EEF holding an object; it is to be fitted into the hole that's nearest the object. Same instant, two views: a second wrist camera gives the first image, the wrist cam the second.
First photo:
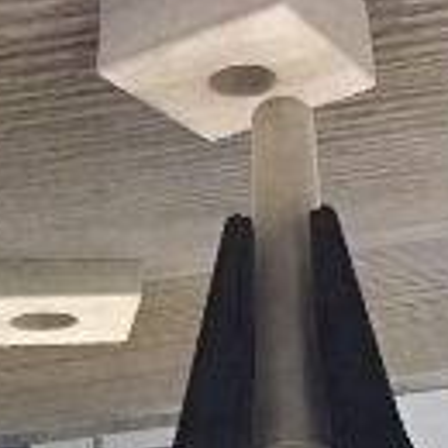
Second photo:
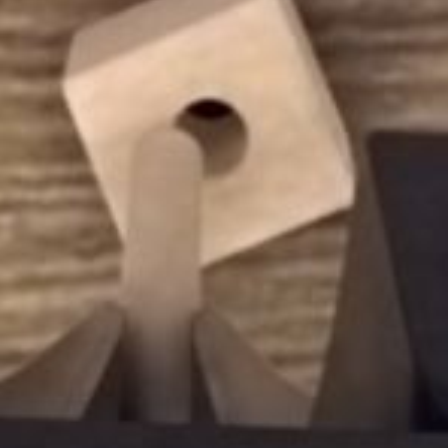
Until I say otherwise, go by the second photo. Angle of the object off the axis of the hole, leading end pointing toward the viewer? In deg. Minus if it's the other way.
18
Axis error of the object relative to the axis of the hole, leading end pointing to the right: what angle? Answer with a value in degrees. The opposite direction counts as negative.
0
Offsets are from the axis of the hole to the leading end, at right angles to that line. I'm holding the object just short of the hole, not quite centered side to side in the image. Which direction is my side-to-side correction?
Rightward.
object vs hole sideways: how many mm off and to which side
5.3 mm, left
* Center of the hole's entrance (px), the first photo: [243, 83]
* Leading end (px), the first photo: [282, 115]
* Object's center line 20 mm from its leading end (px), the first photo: [287, 232]
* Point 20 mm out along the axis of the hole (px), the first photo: [249, 217]
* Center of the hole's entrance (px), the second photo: [209, 140]
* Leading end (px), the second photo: [167, 154]
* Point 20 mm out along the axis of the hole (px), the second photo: [209, 234]
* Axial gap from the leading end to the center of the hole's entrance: 5.4 mm
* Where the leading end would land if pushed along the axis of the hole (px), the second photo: [168, 131]
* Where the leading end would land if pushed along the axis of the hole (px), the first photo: [279, 82]
